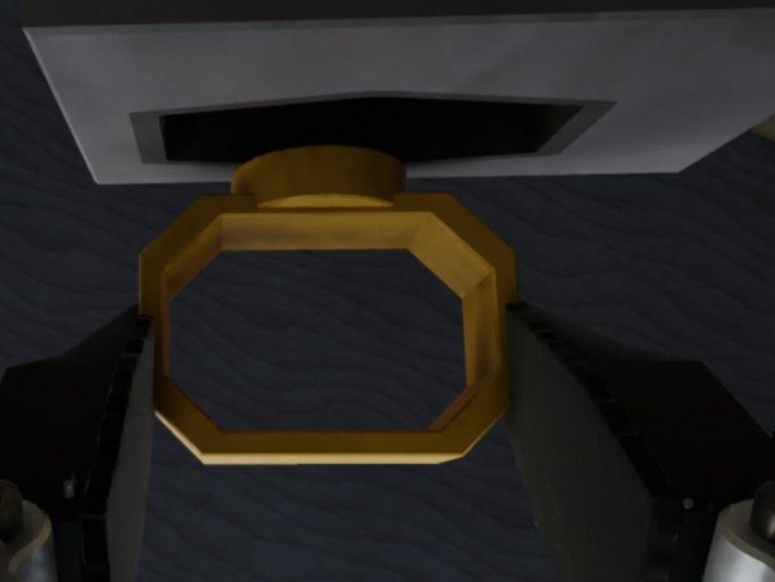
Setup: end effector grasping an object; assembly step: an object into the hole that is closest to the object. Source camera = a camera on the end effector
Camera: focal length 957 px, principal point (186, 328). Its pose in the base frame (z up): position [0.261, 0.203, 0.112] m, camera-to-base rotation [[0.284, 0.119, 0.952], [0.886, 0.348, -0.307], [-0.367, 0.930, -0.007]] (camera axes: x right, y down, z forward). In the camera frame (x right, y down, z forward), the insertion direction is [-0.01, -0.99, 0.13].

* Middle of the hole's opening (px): (359, 135)
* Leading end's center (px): (317, 177)

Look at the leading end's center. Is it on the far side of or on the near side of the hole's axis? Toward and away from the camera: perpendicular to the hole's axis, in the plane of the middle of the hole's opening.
Far side

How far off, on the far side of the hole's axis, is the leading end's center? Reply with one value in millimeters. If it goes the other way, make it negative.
7
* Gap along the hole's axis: 3 mm

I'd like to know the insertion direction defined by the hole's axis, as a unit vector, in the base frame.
[0.00, -0.39, -0.92]

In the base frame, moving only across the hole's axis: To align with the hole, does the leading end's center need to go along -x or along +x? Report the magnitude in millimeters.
-x, 6 mm

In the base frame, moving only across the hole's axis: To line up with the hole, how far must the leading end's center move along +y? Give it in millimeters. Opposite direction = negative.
6

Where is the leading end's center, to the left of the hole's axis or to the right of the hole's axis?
Left

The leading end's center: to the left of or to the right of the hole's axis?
Left
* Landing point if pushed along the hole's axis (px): (317, 154)

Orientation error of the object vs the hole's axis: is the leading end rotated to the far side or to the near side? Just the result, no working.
Far side

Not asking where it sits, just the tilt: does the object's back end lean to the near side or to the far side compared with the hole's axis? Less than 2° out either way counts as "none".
Near side

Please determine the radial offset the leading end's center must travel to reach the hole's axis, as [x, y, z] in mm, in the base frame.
[-6.5, 6.0, -2.6]
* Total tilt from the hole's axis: 4°
